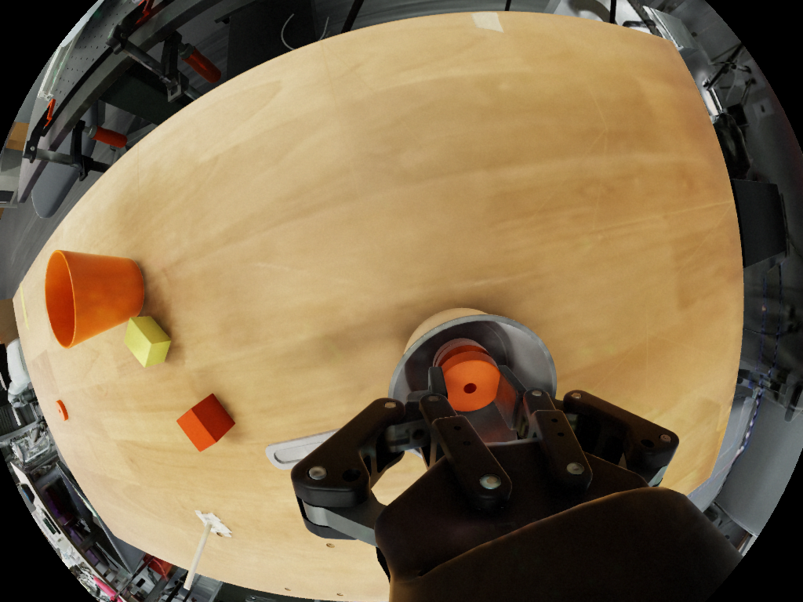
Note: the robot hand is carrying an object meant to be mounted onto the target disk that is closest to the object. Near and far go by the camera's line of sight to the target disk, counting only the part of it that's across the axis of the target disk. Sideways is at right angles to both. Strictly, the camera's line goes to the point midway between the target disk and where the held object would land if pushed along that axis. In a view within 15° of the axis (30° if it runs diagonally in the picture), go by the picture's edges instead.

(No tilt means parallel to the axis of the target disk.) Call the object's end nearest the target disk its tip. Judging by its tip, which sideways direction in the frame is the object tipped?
Right
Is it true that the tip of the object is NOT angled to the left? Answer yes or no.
yes
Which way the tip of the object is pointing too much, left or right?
It points too much to the right.
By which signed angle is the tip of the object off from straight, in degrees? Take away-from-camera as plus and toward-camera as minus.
-12.5°
